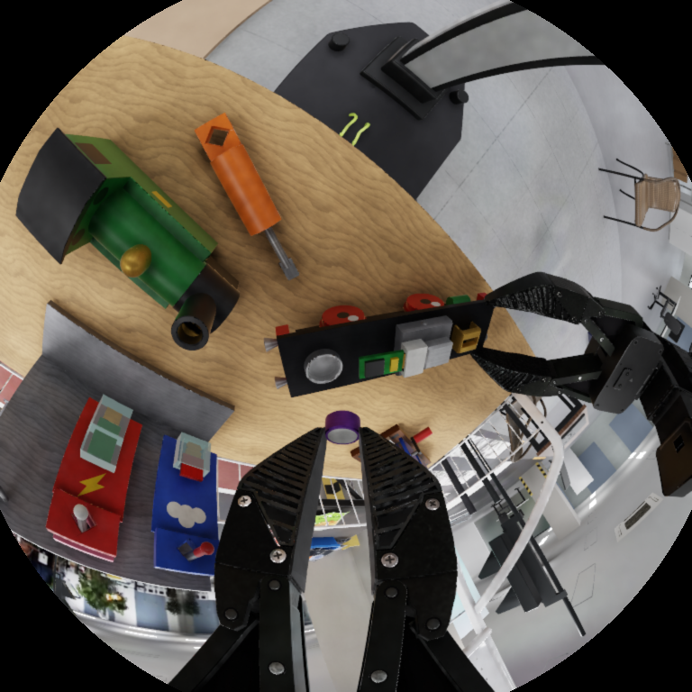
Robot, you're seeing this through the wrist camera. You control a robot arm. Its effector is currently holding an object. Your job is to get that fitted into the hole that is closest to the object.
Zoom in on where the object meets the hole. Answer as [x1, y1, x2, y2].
[280, 360, 400, 480]
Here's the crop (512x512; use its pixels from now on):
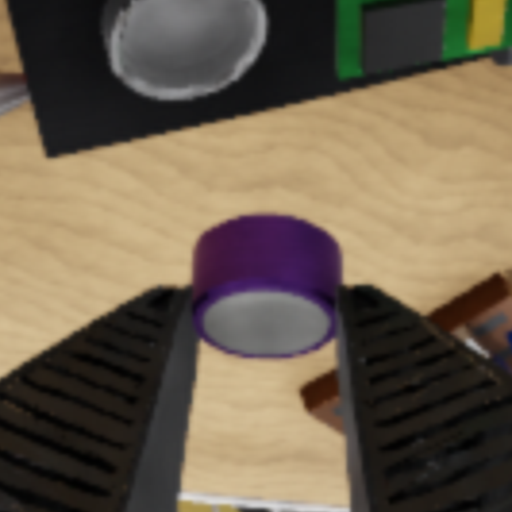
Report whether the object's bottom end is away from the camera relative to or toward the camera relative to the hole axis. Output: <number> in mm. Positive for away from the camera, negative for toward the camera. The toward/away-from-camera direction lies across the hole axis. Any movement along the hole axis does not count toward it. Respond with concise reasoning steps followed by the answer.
Leading end at (267, 254), hole at (188, 40)
Gap along the axis ≈ 36.2 mm
Pushed straight in, it lands at (200, 60)
Its miss has a component of 23.4 px away from the camera
Scale that way ≈ 5.19 px/mm
Offset = 23.4 / 5.19 = 4.5 mm
=> 4.5
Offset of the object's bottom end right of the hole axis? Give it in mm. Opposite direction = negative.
0.7
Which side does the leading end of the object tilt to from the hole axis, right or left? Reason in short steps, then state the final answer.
Leading end at (267, 254)
10 mm back along its center line: (266, 324)
If it were straight, that would be at (290, 319)
The difference has a component of 25.0 px left
At about 8.7 px/mm, that's 25.0 / 8.7 = 2.9 mm
Its back end leans asin(2.9 / 10) = 17° that way, so its leading end points right
=> Right
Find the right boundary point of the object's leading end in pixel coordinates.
(341, 247)
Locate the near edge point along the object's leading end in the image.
(252, 210)
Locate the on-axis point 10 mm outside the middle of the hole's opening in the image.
(204, 87)
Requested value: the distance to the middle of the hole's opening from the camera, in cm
15.8 cm
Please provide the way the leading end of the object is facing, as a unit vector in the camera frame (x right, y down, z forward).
[0.01, -0.63, 0.77]
